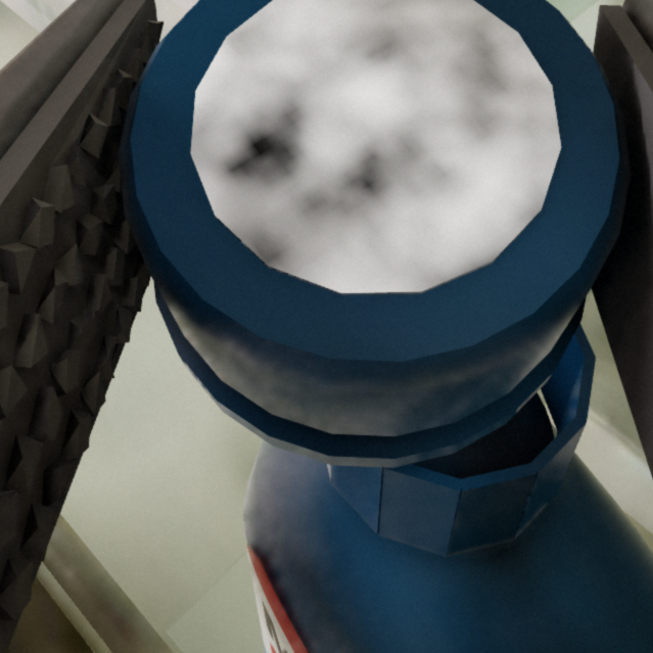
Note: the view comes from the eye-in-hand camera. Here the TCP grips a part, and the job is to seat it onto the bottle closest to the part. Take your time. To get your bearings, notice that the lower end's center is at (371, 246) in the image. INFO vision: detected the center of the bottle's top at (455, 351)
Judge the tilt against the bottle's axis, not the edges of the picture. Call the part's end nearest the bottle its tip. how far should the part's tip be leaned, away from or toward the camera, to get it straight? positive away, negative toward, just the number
-14.5°

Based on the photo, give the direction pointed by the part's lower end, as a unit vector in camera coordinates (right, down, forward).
[-0.01, 0.50, 0.87]

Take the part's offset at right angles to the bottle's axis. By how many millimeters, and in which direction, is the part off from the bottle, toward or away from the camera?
8.4 mm toward the camera

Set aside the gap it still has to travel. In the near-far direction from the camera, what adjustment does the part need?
Move it farther from the camera.

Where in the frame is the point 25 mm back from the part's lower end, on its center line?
(375, 119)

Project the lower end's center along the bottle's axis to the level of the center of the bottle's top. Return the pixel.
(365, 400)

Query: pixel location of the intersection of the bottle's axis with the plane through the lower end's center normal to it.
(482, 194)

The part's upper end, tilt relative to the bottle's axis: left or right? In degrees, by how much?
Right, 1.3°

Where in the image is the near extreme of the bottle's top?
(445, 487)

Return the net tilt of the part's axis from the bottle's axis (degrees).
14.6°
